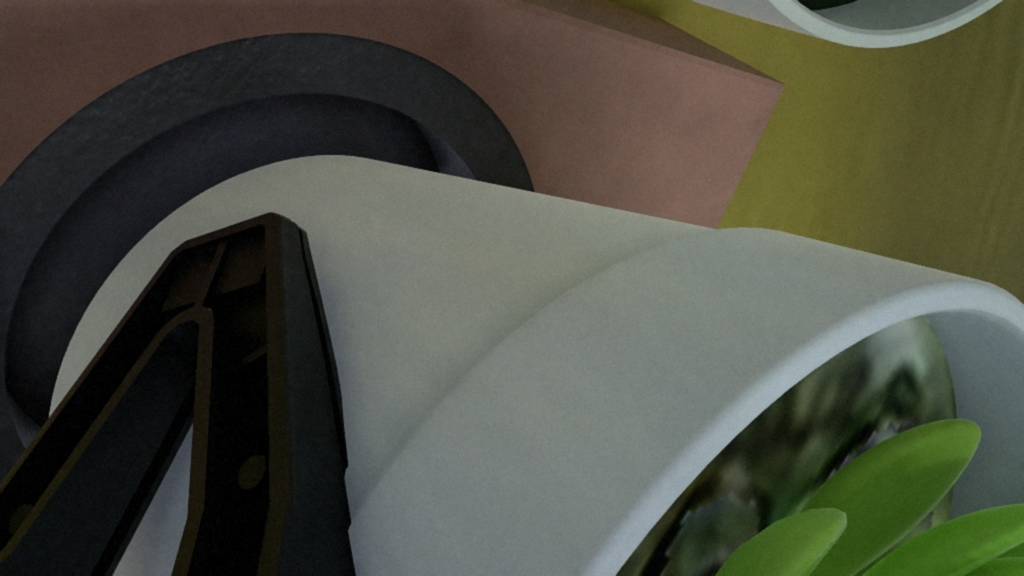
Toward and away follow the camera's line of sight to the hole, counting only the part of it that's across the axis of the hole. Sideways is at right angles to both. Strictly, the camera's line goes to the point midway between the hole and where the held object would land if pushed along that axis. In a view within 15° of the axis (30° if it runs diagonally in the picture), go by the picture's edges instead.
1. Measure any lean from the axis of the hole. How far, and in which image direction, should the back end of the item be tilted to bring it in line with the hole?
12° to the left

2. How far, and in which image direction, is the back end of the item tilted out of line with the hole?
12° to the right

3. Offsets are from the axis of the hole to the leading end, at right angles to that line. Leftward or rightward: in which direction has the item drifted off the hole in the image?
Leftward

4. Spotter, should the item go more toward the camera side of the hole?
Yes

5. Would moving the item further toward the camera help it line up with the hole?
Yes

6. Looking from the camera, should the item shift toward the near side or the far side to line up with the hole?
Near side

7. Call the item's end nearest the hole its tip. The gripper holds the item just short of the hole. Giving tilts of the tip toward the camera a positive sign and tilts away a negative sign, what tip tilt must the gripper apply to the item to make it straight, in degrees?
+3°

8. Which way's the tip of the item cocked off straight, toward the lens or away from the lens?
Away

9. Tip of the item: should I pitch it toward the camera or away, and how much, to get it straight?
Toward, 3°
